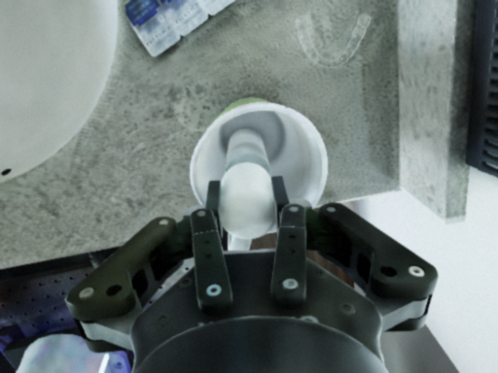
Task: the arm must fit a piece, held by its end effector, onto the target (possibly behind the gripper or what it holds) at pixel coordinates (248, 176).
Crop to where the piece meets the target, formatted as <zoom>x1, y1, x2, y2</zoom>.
<zoom>180, 110, 290, 220</zoom>
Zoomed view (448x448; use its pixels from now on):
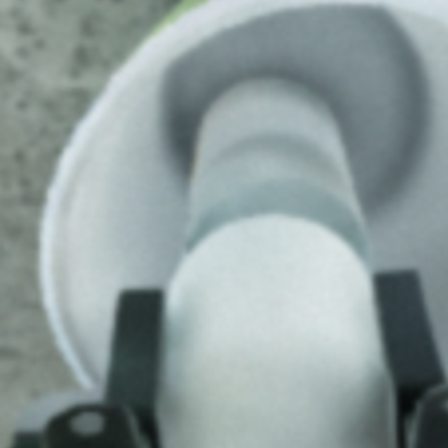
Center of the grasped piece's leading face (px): (270,309)
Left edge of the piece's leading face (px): (167,318)
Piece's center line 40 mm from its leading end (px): (279,435)
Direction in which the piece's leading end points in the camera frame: [-0.04, -0.45, 0.89]
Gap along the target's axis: 17.8 mm
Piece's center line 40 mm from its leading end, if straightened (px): (278,421)
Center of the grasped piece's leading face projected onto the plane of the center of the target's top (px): (267,271)
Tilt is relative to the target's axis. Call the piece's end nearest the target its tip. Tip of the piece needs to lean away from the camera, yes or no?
Yes
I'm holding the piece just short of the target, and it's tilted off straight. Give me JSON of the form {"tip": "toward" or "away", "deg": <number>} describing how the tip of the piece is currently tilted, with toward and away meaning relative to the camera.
{"tip": "toward", "deg": 3.3}
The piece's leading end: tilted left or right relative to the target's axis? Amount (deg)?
0.0 degrees
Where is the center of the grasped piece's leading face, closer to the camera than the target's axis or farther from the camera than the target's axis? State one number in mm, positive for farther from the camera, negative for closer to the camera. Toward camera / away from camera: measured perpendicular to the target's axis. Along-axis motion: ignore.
-0.5
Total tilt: 3.3 degrees
